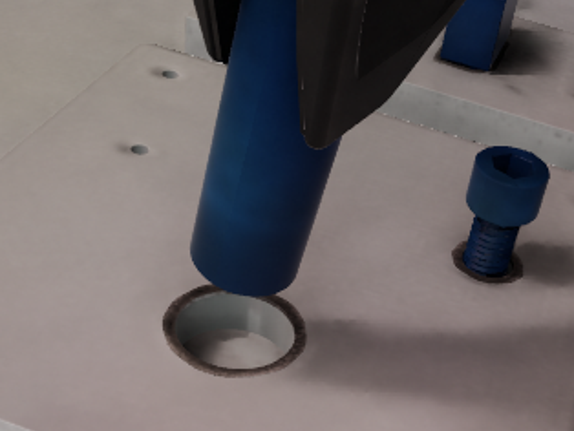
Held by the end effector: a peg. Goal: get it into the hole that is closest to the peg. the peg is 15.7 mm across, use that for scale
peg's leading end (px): (244, 258)
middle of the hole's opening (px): (235, 328)
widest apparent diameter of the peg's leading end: 111 px
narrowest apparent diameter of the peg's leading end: 76 px
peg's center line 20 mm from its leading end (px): (273, 148)
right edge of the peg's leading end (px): (297, 269)
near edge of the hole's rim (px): (231, 369)
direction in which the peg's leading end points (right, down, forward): [-0.27, 0.58, 0.77]
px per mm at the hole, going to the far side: 4.2
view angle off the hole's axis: 50°

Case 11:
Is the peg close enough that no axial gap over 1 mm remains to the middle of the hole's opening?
no
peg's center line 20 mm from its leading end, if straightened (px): (255, 133)
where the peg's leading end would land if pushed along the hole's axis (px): (236, 342)

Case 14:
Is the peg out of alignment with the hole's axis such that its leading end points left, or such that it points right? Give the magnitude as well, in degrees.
7° left

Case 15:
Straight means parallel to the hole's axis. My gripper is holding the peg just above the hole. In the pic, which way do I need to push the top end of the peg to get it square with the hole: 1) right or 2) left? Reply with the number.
2

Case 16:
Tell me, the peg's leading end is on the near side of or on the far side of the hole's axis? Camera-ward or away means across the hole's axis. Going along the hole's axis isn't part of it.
near side

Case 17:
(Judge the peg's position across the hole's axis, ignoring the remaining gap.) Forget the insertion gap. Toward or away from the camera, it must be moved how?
Away from the camera

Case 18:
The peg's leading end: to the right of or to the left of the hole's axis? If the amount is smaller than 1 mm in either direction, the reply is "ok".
ok

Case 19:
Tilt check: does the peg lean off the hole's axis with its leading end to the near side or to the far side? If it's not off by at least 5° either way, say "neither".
far side
